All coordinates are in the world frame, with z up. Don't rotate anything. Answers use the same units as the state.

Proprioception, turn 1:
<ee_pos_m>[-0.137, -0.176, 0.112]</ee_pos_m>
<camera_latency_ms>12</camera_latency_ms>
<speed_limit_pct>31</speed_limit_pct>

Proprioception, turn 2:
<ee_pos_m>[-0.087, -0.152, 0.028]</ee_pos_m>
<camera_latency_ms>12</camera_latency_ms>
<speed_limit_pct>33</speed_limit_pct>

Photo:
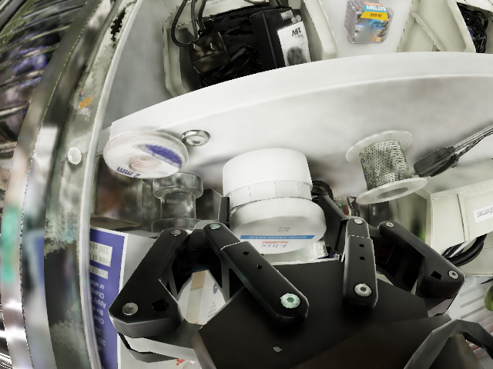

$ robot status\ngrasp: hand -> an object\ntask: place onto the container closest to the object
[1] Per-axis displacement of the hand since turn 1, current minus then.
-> [0.050, 0.024, -0.084]
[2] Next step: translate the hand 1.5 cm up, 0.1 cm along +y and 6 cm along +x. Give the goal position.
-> [-0.027, -0.151, 0.043]
